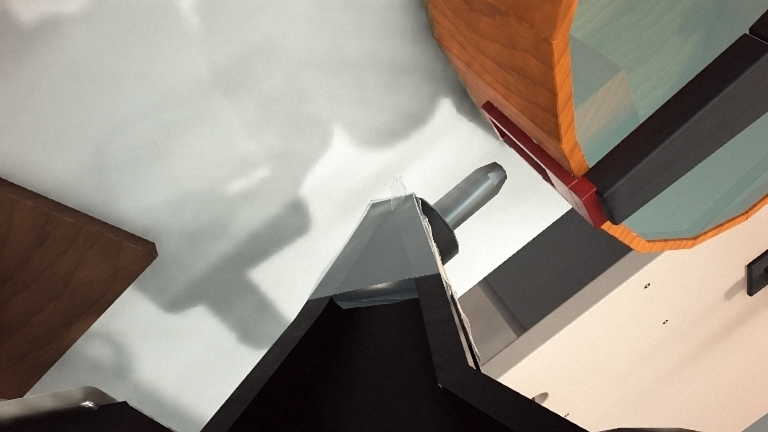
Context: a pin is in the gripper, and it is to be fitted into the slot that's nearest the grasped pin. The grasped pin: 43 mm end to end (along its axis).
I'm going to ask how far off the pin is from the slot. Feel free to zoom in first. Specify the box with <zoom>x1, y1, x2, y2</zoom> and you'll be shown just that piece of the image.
<zoom>340, 50, 570, 280</zoom>
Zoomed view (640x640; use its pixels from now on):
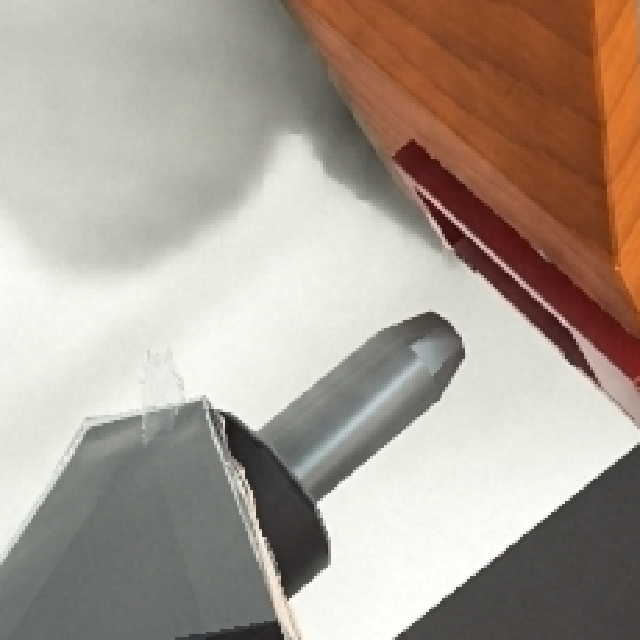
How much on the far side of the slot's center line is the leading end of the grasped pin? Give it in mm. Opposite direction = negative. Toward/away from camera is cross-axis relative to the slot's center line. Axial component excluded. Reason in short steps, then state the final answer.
Leading end at (445, 333), slot at (506, 284)
Gap along the axis ≈ 8.5 mm
Pushed straight in, it lands at (520, 270)
Its miss has a component of 19.0 px to the near side
Scale that way ≈ 1.42 px/mm
Offset = 19.0 / 1.42 = 13.4 mm
Final answer: -13.4
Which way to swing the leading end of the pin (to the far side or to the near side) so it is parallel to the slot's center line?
near side
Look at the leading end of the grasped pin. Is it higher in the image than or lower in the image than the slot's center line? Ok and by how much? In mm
higher, 0.2 mm
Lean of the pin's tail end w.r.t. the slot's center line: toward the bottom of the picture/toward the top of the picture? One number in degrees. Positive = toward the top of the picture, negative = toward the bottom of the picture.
0
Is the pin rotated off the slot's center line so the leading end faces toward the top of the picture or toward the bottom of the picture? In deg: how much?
0°
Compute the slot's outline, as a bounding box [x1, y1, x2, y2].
[418, 189, 599, 384]
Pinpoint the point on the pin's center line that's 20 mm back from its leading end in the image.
(279, 471)
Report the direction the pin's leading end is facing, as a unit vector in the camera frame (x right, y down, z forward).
[0.76, -0.62, 0.19]
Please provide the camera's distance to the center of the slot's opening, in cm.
16.6 cm
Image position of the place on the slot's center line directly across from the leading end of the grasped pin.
(438, 341)
